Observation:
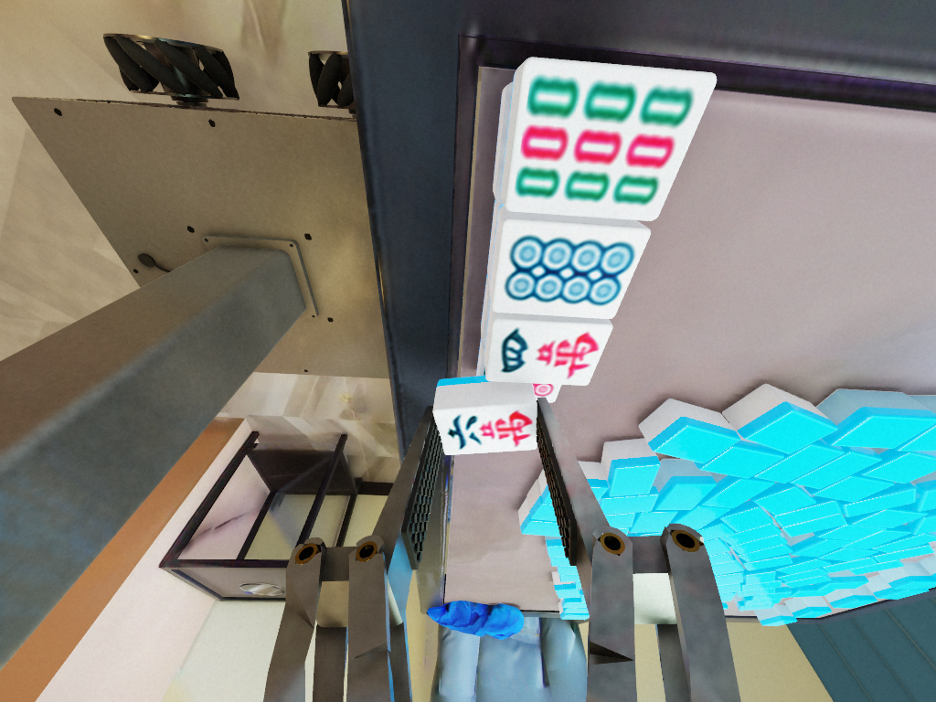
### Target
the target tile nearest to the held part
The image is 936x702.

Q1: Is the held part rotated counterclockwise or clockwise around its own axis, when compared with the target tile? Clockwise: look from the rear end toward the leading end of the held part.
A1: counterclockwise
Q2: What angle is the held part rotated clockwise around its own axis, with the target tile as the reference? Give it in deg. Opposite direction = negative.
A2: -12
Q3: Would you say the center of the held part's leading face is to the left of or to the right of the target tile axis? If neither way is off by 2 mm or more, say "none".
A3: left
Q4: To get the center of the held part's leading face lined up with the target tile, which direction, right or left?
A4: right
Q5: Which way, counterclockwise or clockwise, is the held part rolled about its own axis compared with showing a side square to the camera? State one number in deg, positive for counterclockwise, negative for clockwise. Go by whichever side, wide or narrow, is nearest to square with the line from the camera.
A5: 4
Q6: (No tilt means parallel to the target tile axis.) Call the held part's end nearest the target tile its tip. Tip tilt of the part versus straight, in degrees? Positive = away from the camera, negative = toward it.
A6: +4°
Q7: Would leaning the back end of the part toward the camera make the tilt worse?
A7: Yes
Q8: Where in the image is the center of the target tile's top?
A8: (521, 381)
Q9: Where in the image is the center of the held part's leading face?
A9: (485, 397)
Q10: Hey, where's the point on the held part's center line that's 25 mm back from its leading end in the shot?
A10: (487, 431)
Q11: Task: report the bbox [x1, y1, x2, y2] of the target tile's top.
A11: [475, 354, 572, 403]
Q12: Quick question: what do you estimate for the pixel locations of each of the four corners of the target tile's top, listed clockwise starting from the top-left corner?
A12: (481, 354), (572, 360), (555, 403), (475, 399)
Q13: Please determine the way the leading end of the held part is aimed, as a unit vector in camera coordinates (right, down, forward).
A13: [0.02, -0.57, 0.82]
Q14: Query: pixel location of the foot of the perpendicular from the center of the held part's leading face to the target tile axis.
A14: (523, 393)
